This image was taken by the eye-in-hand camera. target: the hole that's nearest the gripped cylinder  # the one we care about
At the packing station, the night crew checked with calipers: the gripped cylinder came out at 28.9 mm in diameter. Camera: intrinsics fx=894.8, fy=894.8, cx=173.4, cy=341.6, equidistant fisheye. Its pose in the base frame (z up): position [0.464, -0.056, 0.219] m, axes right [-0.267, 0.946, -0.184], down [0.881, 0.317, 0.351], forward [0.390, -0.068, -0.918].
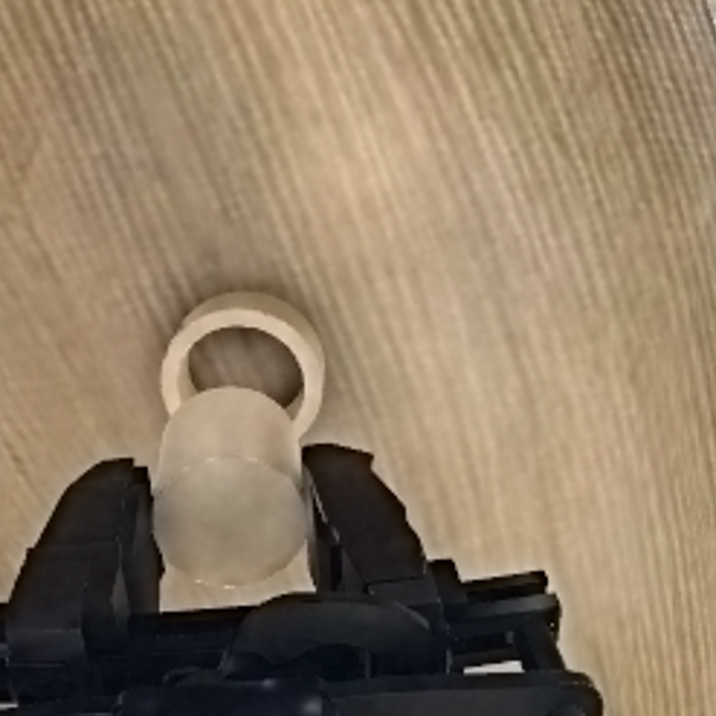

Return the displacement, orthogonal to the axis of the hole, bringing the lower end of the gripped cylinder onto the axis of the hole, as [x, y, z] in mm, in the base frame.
[2.3, -1.4, 0.0]

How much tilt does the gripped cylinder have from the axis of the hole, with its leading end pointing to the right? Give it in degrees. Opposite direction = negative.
-7

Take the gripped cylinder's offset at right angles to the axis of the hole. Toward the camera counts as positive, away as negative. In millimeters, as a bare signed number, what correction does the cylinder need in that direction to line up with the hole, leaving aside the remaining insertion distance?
-2.2

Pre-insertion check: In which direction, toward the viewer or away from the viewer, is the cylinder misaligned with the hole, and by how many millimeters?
Toward the viewer, 2.2 mm

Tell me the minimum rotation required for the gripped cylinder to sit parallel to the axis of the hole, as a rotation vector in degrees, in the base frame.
[7, 2, 0]

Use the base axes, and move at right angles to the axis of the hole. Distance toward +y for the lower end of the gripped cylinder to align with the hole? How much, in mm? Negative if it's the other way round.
-1.4

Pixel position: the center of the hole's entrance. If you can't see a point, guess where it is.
(240, 386)

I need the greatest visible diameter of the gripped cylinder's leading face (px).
136 px

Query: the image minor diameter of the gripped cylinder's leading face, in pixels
120 px

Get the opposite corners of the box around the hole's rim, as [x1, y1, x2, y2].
[177, 326, 304, 443]

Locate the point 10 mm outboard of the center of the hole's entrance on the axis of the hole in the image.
(235, 403)

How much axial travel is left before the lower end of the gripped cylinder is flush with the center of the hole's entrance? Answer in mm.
36.8 mm

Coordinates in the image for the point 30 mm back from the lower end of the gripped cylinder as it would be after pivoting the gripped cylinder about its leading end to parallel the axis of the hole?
(208, 523)

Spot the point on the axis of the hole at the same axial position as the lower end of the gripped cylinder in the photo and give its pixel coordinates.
(220, 455)

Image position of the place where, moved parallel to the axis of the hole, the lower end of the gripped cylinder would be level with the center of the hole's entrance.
(248, 380)
